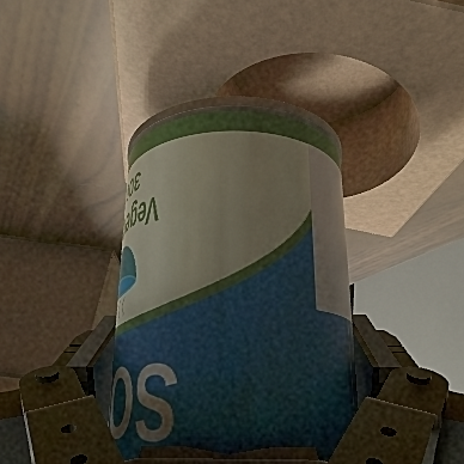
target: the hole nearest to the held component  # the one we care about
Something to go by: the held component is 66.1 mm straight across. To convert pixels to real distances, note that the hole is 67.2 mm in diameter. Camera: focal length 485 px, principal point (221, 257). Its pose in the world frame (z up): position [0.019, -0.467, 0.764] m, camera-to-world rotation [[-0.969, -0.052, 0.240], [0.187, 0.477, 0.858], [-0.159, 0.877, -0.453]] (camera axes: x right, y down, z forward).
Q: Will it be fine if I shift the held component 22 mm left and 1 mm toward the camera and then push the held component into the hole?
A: No. That move goes the wrong way. Swing the held component's tail end 8 degrees left and 9 degrees toward the camera, pivoting on its leading end. Shift the held component 22 mm right and 1 mm toward the camera. Then slide it straight in.

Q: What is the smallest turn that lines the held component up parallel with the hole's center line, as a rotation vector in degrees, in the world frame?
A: [11, 6, 0]

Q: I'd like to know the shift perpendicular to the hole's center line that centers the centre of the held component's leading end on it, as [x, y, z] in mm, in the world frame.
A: [-22.0, 3.6, 0.0]

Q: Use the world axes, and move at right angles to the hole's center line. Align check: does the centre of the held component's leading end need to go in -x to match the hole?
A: Yes

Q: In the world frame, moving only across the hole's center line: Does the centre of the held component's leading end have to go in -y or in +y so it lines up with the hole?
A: +y

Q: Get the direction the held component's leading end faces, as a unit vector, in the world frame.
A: [0.11, -0.19, -0.98]

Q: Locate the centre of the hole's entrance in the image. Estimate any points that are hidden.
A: (307, 140)

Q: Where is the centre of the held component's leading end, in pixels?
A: (234, 160)

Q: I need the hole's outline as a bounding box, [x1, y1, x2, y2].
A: [205, 52, 420, 200]

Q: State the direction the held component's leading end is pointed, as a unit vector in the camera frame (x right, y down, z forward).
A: [0.01, -0.95, 0.31]

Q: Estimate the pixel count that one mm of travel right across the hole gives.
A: 3.1

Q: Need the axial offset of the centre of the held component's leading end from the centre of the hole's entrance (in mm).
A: 11

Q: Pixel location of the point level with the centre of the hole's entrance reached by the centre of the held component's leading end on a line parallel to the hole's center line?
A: (239, 133)

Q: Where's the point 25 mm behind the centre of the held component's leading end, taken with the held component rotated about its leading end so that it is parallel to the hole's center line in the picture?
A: (221, 228)

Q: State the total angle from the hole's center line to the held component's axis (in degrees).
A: 13
